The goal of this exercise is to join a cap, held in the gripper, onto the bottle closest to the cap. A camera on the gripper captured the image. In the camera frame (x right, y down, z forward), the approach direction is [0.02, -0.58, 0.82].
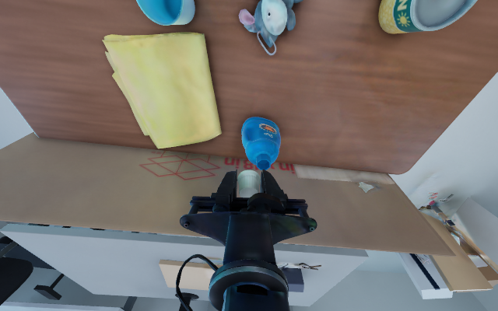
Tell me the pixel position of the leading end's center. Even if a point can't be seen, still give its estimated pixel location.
(248, 177)

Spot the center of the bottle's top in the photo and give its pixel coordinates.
(263, 164)

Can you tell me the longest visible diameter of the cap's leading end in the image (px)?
22 px

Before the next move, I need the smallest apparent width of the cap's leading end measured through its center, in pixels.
16 px

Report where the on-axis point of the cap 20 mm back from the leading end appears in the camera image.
(248, 191)

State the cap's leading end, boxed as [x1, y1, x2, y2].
[237, 169, 260, 185]

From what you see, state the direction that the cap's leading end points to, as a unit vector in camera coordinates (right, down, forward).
[0.01, -0.58, 0.81]

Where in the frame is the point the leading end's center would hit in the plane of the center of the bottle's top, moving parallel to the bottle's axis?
(249, 159)

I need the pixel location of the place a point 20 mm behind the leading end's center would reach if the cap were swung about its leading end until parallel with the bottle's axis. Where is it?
(248, 191)

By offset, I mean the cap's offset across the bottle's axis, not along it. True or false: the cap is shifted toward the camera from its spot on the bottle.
True

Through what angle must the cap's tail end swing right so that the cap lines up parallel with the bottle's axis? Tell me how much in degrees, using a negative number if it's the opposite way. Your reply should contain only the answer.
-1
